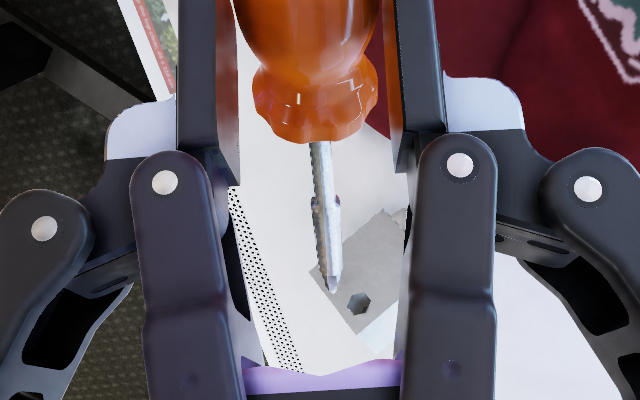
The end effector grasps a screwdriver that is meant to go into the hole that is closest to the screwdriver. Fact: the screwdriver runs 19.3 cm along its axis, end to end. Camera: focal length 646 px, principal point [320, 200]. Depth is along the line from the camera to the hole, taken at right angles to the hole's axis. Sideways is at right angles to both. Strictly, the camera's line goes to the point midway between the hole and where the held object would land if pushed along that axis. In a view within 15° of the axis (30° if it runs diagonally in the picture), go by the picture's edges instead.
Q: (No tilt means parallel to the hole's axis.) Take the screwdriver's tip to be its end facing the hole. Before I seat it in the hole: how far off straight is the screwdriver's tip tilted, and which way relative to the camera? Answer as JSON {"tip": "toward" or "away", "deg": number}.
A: {"tip": "away", "deg": 12}
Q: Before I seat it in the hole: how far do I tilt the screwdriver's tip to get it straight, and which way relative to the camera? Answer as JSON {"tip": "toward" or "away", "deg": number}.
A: {"tip": "toward", "deg": 12}
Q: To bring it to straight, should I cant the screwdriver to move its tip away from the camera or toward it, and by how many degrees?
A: Tip toward the camera, 12°
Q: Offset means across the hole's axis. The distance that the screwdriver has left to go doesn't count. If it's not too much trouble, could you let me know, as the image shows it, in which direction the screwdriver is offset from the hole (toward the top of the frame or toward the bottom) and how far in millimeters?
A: Toward the bottom of the frame, 3.8 mm
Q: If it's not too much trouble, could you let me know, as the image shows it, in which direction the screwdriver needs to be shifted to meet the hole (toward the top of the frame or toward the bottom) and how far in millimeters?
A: Toward the top of the frame, 3.8 mm
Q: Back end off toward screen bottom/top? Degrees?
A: Toward screen top, 17°
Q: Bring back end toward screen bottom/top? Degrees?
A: Toward screen bottom, 17°
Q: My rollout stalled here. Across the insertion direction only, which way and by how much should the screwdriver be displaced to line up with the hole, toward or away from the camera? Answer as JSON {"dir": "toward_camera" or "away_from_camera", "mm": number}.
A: {"dir": "toward_camera", "mm": 1.8}
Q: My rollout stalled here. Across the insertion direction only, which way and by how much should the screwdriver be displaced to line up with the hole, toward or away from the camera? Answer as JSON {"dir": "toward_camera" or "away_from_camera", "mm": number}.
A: {"dir": "toward_camera", "mm": 1.8}
